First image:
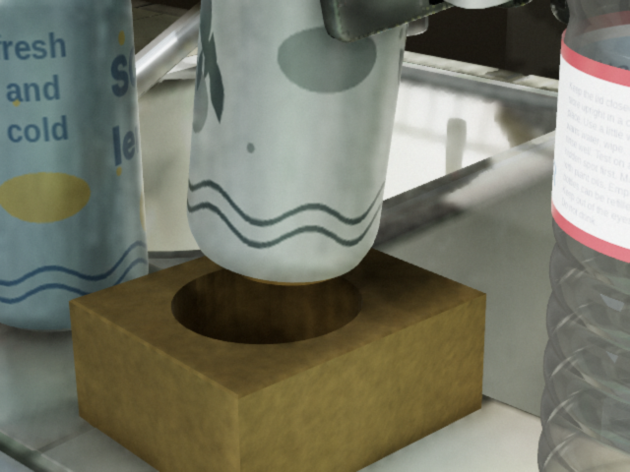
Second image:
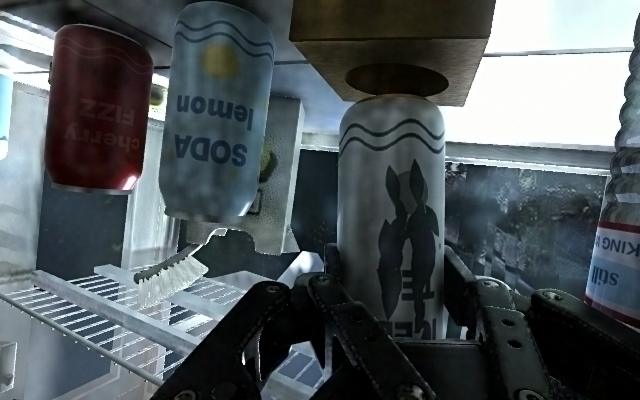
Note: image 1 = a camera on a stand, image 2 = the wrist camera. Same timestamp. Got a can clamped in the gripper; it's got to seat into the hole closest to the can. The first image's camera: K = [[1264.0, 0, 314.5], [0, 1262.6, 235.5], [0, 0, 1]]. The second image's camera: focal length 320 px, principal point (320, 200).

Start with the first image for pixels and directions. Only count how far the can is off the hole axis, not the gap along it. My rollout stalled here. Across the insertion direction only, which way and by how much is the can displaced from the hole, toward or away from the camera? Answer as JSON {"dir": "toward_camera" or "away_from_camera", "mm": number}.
{"dir": "away_from_camera", "mm": 2}
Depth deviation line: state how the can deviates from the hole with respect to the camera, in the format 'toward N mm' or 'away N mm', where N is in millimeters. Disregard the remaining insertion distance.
away 2 mm
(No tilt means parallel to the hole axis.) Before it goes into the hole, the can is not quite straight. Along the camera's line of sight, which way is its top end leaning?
Toward the camera
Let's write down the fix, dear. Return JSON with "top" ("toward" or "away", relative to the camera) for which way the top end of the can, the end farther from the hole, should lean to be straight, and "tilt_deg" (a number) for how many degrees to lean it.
{"top": "away", "tilt_deg": 4.5}
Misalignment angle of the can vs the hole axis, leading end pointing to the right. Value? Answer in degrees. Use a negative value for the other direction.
-6.6
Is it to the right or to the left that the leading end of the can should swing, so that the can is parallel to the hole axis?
Right
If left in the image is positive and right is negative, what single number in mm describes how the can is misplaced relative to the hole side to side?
-4 mm
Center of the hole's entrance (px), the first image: (267, 301)
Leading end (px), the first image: (279, 252)
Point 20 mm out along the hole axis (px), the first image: (265, 232)
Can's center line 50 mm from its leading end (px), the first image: (298, 75)
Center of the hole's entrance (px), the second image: (394, 83)
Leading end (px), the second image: (390, 107)
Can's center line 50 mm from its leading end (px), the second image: (389, 207)
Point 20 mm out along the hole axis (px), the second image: (389, 122)
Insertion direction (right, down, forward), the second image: [0.13, -0.99, -0.05]
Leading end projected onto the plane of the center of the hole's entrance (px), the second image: (394, 80)
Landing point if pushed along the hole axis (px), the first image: (280, 297)
